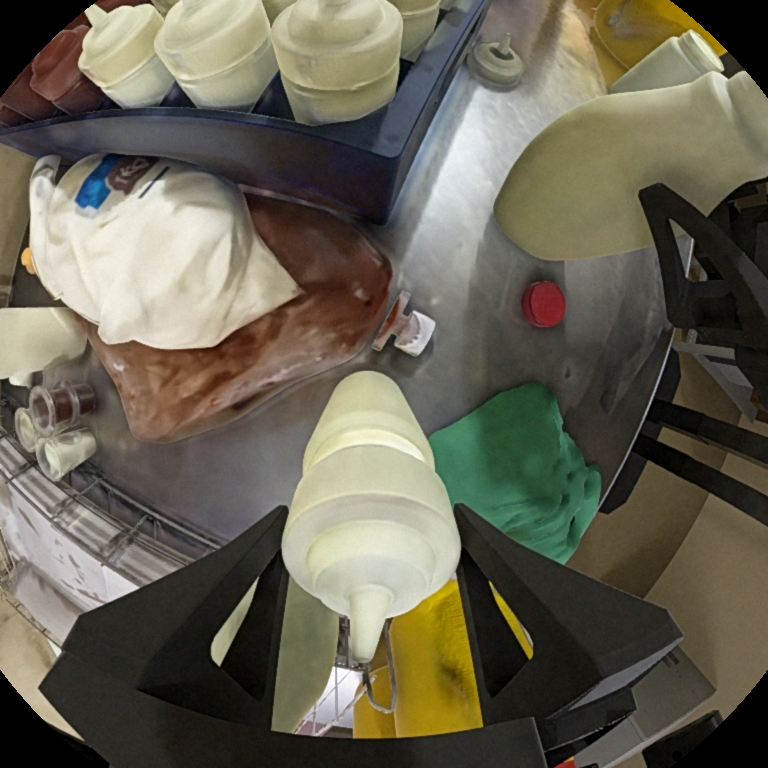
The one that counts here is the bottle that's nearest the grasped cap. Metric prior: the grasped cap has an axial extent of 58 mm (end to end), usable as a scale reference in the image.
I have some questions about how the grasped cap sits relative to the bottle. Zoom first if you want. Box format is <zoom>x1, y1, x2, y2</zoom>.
<zoom>180, 340, 580, 740</zoom>
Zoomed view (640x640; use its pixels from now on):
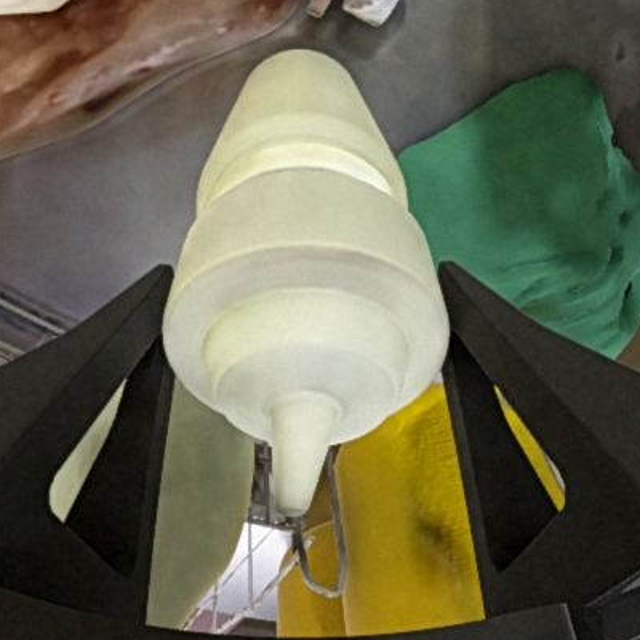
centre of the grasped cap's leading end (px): [306, 277]
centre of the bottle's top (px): [303, 267]
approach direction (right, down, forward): [-0.05, -0.17, 0.98]
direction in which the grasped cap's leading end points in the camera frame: [-0.03, -0.30, 0.95]
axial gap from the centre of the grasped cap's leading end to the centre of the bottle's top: 4 mm
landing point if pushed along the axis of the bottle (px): [305, 267]

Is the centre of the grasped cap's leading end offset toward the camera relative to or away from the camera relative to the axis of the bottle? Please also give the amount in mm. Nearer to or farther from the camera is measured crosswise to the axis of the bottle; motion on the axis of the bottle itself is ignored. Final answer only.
0 mm

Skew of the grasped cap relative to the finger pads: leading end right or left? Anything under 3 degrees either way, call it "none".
none

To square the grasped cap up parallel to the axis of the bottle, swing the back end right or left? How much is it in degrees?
1.5 degrees right

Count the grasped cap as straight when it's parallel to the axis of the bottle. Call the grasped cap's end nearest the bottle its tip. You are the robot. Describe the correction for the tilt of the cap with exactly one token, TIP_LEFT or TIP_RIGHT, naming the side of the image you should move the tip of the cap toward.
TIP_LEFT

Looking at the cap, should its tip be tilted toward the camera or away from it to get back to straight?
away

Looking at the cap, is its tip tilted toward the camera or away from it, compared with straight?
toward
